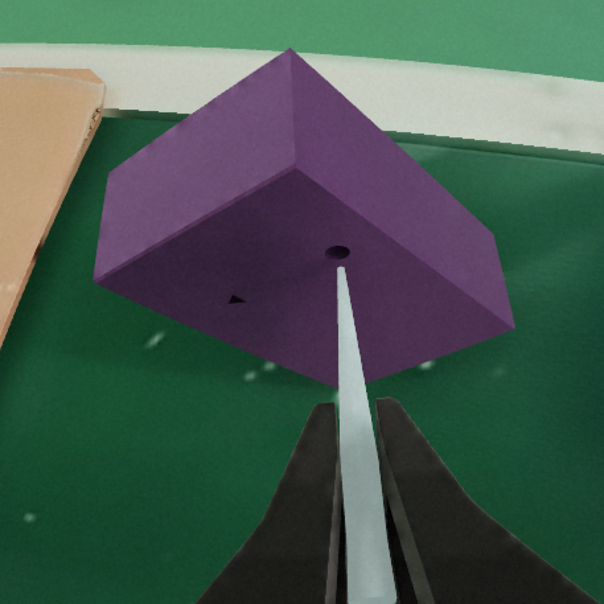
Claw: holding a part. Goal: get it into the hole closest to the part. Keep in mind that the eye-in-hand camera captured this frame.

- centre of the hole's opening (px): [337, 252]
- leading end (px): [340, 268]
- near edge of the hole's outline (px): [336, 245]
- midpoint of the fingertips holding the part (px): [356, 427]
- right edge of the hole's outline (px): [350, 251]
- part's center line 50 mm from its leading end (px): [364, 511]
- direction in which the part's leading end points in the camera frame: [-0.07, -0.71, 0.70]
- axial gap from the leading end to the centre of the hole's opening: 3.5 mm
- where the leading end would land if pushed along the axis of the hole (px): [339, 253]
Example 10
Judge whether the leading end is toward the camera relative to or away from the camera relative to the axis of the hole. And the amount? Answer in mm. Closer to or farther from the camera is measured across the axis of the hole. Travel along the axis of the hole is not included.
away, 0.5 mm
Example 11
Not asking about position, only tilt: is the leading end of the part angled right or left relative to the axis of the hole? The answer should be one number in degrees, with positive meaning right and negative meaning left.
0.1
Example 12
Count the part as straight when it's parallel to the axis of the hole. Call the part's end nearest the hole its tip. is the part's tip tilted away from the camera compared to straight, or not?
yes
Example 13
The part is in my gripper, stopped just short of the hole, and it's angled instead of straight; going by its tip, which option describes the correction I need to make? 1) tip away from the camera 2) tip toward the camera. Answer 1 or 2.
2
